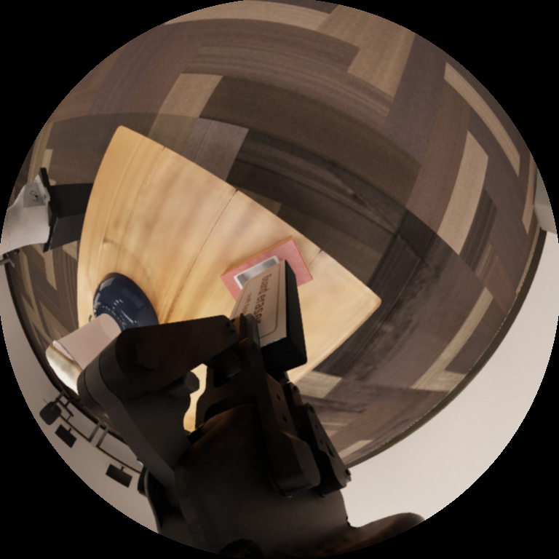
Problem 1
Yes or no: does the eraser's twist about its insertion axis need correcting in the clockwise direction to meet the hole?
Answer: Yes
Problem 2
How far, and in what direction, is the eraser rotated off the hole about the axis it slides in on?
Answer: 3.7 degrees counterclockwise
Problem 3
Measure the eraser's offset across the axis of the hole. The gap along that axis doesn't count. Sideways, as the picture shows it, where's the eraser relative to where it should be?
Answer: Too far right
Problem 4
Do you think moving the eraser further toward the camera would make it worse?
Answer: Yes
